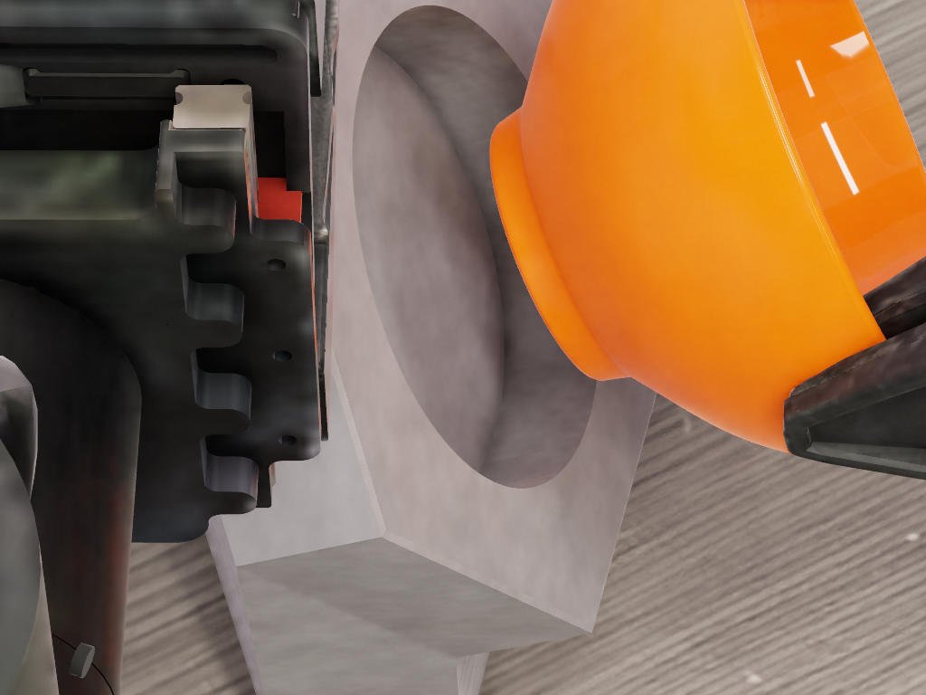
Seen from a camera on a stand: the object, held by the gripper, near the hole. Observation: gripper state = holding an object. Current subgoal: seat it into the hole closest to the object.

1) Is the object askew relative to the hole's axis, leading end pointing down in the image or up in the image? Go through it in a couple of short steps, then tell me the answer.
Leading end at [550, 252]
50 mm back along its center line: [817, 144]
If it were straight, that would be at [814, 188]
The difference has a component of 42.4 px up in the image
At about 6.0 px/mm, that's 42.4 / 6.0 = 7.1 mm
Its back end leans asin(7.1 / 50) = 8° that way, so its leading end points down in the image
Answer: Down
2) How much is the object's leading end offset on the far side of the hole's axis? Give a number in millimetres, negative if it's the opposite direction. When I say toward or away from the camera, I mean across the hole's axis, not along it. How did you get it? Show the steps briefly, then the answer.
Leading end at [550, 252], hole at [482, 245]
Gap along the axis ≈ 14.8 mm
Pushed straight in, it lands at [476, 270]
Its miss has a component of 12.1 px towards the camera
Scale that way ≈ 2.6 px/mm
Offset = 12.1 / 2.6 = 4.7 mm
Answer: -4.7
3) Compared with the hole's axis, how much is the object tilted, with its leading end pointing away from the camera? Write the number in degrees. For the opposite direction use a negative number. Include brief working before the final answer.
If it were straight, the object would be seen about 64° from end-on
It's seen about 75° from end-on
Its back end leans 75 - 64 = 11° away from the camera, so its leading end points towards the camera
Answer: -11
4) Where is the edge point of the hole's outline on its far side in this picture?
[584, 221]
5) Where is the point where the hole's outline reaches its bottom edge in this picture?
[540, 485]
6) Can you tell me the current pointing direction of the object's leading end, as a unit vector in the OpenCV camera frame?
[-0.89, 0.35, 0.29]
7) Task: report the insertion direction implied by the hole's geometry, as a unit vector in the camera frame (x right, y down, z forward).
[-0.86, 0.20, 0.46]
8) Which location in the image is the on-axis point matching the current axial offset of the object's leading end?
[556, 227]
